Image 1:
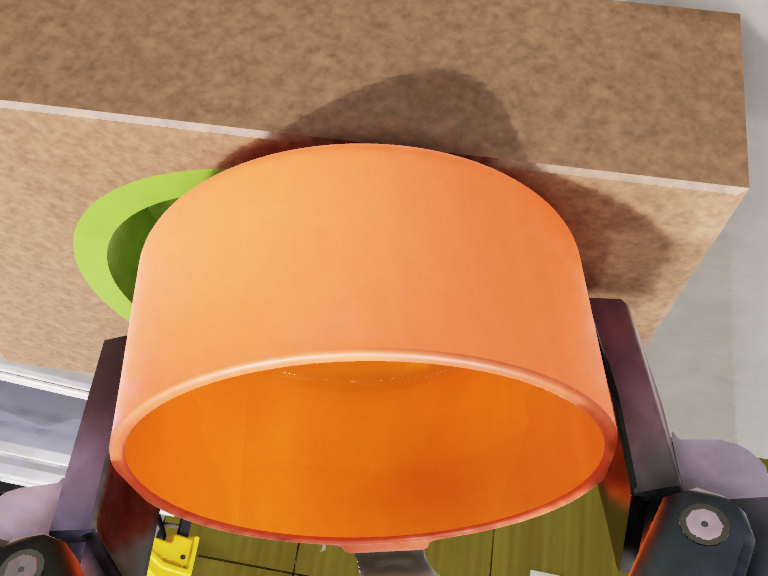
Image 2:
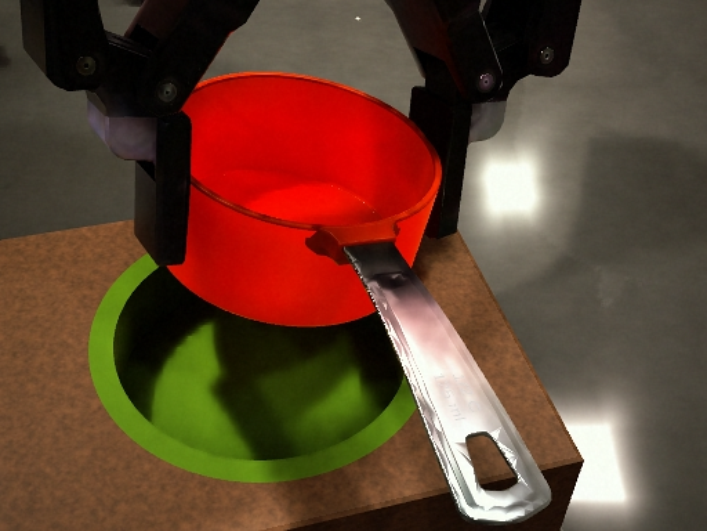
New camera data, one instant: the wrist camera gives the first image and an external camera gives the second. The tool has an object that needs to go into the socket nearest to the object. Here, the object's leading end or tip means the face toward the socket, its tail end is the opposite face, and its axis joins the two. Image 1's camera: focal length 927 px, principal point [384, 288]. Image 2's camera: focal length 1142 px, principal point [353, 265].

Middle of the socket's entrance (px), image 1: [304, 303]
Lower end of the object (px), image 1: [362, 276]
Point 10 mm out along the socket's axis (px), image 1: [295, 350]
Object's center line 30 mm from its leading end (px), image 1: [364, 448]
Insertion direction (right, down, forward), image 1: [0.13, -0.88, 0.45]
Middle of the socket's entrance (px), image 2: [261, 338]
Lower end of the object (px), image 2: [282, 245]
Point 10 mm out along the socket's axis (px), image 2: [261, 312]
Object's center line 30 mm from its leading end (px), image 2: [300, 153]
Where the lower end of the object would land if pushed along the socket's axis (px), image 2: [282, 262]
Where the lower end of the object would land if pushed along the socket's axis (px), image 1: [368, 243]

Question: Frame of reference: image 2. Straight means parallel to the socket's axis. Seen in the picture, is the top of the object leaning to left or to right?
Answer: right

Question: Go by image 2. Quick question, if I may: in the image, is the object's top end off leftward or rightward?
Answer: It is off 7° rightward.

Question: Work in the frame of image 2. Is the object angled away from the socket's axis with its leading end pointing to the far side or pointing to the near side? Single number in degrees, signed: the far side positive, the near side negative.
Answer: -7

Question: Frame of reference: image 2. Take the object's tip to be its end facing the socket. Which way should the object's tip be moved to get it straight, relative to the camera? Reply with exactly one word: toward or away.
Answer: away

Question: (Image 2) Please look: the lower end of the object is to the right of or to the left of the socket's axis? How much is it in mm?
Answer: Right, 5.1 mm

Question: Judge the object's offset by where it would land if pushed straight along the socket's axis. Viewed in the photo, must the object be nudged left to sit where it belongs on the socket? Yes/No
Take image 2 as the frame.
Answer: Yes

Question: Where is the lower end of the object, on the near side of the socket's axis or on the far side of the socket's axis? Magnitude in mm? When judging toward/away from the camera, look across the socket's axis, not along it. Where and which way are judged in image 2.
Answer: Far side, 28.6 mm

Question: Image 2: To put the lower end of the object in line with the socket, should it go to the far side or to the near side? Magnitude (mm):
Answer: Near side, 28.6 mm

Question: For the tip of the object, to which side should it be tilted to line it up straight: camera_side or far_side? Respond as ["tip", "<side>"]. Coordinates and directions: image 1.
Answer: ["tip", "camera_side"]

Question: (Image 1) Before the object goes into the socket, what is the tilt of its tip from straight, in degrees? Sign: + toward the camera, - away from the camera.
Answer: -6°
